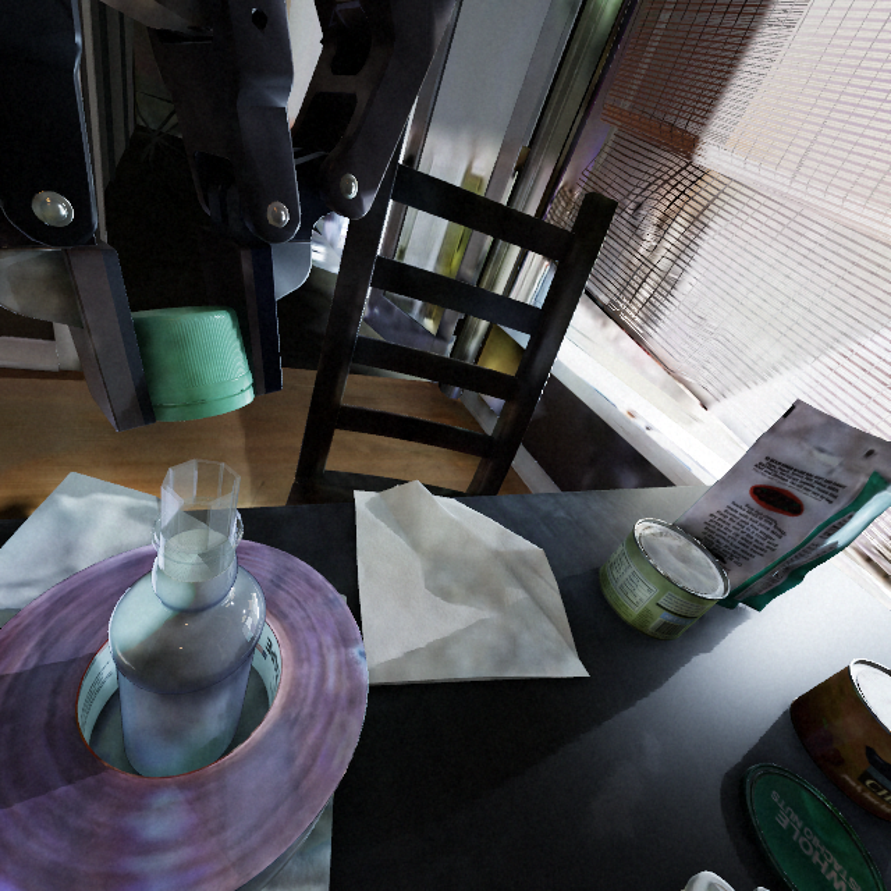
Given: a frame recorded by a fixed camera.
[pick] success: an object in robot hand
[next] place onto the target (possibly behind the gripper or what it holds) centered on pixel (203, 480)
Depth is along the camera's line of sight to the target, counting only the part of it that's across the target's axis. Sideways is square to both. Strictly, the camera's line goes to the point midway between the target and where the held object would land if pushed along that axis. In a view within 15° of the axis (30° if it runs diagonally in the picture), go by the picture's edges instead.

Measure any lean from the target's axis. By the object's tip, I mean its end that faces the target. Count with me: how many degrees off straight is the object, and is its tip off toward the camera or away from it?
19 degrees, toward the camera.

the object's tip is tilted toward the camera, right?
yes

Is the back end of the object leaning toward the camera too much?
No

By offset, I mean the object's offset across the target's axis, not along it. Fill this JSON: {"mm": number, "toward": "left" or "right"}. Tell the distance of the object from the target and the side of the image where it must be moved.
{"mm": 1.6, "toward": "right"}

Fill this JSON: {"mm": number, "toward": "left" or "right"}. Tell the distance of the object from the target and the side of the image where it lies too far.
{"mm": 1.6, "toward": "left"}

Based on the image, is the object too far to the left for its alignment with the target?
Yes

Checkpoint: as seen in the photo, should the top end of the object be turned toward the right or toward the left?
right

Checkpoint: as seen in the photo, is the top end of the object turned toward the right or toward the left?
left

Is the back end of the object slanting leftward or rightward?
It slants leftward.

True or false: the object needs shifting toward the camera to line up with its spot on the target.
False
